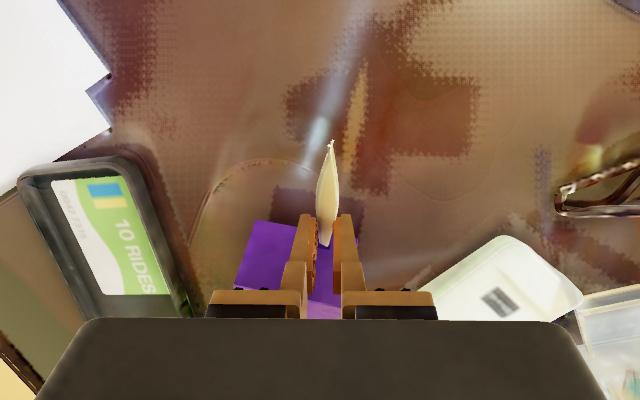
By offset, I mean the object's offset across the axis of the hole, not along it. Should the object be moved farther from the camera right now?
Yes
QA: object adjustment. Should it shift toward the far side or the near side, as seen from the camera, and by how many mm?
Far side, 8 mm
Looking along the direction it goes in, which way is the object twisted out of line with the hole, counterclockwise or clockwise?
It's twisted 16° clockwise out of line.
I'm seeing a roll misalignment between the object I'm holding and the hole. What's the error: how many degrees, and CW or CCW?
16° CW
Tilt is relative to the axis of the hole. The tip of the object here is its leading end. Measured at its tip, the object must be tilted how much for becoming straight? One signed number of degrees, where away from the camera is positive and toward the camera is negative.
+2°
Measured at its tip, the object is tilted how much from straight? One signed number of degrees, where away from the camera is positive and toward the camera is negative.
-2°
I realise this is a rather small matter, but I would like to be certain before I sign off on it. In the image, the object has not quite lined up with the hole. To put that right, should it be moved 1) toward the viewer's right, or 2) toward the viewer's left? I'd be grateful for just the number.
2
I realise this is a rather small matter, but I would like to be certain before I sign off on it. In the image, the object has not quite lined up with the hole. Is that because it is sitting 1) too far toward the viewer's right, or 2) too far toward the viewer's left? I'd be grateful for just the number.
1
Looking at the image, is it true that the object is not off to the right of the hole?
No
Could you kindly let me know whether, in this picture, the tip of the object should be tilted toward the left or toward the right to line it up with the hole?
The tip should be tilted toward the right.
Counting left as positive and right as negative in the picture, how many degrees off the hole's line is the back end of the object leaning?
-2°
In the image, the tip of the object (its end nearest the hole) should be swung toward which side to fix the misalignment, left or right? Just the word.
right
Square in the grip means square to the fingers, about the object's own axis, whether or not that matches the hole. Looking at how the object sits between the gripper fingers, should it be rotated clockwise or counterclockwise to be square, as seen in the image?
Counterclockwise
